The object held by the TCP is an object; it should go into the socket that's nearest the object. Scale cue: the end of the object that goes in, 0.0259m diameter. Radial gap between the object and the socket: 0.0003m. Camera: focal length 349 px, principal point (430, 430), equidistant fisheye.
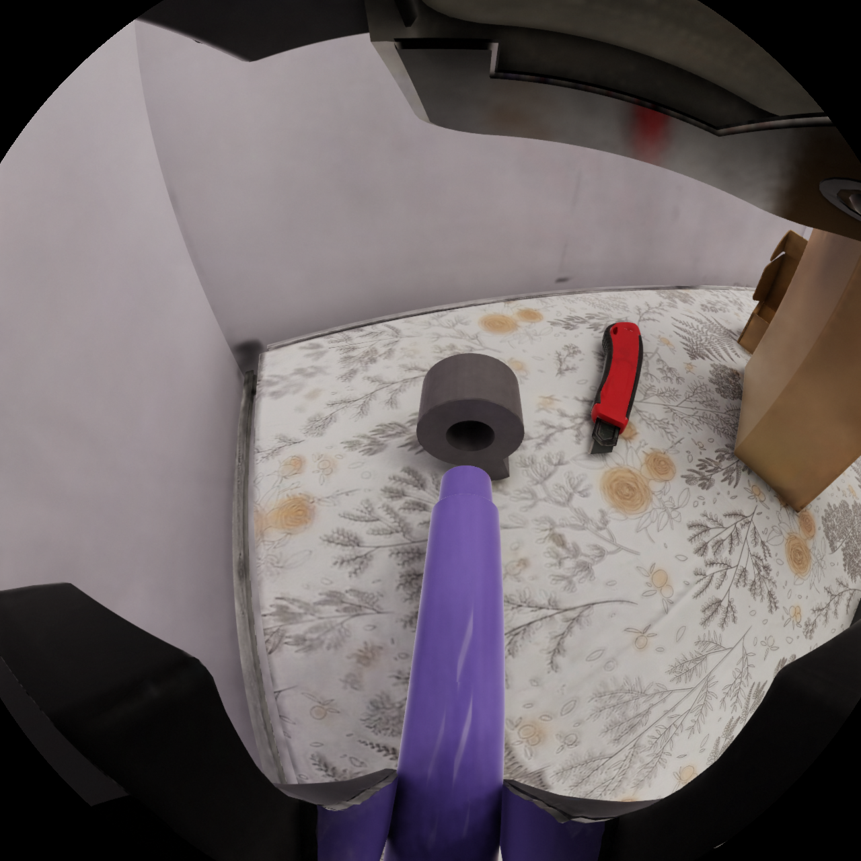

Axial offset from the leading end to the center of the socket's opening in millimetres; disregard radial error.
28.0 mm

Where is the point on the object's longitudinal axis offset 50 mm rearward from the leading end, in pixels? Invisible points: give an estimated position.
(463, 572)

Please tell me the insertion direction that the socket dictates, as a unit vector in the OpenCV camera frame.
[0.08, -0.77, 0.63]

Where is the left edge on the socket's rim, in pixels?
(445, 436)

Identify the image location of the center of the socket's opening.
(470, 436)

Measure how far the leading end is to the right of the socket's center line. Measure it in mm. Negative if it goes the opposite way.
-1.8

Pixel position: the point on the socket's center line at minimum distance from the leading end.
(469, 481)

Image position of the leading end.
(466, 481)

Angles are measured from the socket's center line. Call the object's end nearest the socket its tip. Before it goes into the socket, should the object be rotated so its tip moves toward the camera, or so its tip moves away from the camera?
It should be rotated so its tip moves toward the camera.

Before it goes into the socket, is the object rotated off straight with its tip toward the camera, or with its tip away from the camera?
It's rotated with its tip away from the camera.

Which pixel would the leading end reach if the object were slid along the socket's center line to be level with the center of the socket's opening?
(467, 437)
